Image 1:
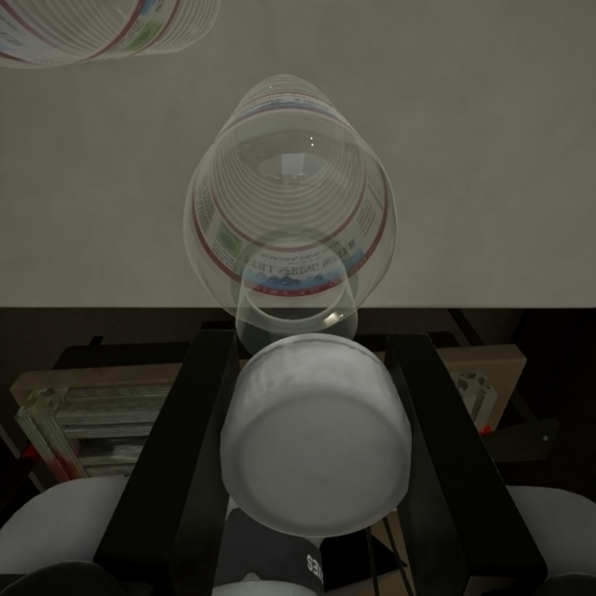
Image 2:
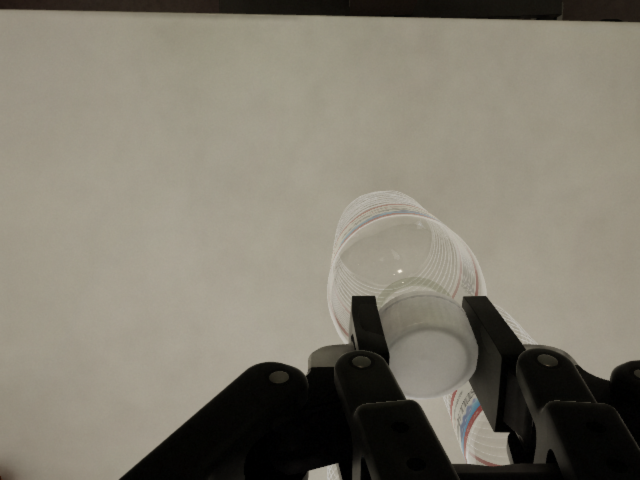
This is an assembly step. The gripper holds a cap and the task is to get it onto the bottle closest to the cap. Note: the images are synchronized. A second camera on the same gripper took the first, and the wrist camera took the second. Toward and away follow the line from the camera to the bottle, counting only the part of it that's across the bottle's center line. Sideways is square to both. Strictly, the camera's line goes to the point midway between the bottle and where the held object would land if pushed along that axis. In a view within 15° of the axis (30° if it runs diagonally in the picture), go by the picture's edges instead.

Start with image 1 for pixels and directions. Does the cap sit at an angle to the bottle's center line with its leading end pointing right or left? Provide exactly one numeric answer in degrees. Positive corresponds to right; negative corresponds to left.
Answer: 2.3

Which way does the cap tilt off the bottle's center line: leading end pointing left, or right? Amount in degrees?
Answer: 2.3 deg right

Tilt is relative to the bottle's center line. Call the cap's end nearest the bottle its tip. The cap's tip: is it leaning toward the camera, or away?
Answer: away

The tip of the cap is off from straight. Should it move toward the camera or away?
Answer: toward

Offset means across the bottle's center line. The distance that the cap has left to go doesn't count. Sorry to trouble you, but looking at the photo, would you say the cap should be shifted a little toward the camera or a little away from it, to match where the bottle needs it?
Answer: toward

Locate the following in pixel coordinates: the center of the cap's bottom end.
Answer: (313,405)

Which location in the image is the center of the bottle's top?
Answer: (294,288)

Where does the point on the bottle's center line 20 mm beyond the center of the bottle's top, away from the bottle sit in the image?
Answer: (298,346)

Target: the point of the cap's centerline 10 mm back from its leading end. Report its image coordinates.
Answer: (315,445)

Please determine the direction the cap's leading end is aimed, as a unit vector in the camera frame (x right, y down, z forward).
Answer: [0.02, -0.31, 0.95]

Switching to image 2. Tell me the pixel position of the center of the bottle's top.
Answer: (414,319)

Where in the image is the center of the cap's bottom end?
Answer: (418,331)

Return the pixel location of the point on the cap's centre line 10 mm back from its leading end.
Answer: (425,352)

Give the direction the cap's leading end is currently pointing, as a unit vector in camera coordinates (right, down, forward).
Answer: [-0.01, -0.44, 0.90]

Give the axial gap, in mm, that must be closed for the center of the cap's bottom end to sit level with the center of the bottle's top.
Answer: 29.0 mm

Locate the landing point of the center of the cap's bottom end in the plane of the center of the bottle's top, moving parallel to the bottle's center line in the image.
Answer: (408,303)

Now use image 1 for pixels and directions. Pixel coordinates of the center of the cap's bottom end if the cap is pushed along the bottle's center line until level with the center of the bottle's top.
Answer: (304,308)
